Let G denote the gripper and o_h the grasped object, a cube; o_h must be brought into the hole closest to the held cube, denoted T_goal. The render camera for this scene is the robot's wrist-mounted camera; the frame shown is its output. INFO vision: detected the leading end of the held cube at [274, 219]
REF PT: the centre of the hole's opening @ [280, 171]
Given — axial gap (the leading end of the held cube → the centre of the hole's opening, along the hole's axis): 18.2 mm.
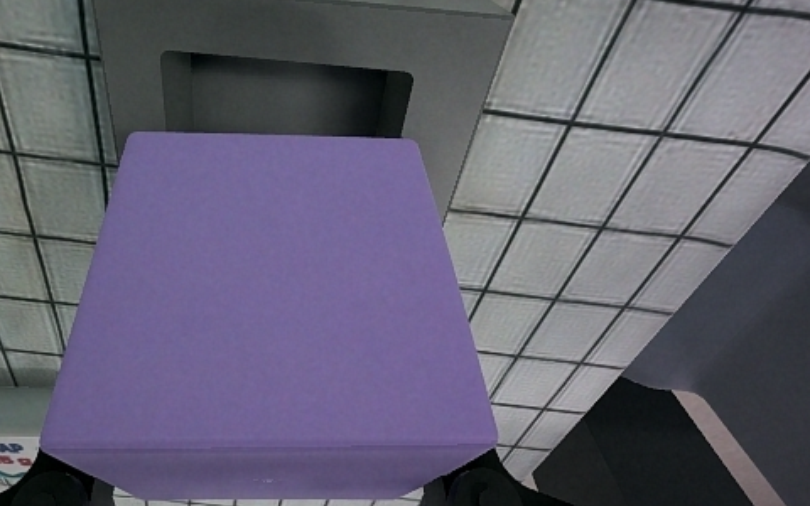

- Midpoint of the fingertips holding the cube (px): [272, 308]
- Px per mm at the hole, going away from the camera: 2.7
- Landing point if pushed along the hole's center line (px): [278, 186]

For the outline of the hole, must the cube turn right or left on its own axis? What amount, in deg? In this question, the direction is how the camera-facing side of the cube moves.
Right, 2 degrees

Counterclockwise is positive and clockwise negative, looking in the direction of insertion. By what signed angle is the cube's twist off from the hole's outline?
+2°

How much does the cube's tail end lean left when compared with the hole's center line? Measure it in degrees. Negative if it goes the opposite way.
-4

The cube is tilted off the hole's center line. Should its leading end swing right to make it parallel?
Yes

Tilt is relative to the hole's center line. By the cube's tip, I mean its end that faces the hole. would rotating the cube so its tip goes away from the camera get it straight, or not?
yes

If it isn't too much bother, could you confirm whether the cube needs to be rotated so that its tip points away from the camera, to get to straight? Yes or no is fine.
Yes

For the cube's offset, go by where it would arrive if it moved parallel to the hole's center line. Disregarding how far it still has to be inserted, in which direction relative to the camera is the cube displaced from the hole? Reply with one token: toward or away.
away

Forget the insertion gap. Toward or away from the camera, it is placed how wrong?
Too far away from the camera
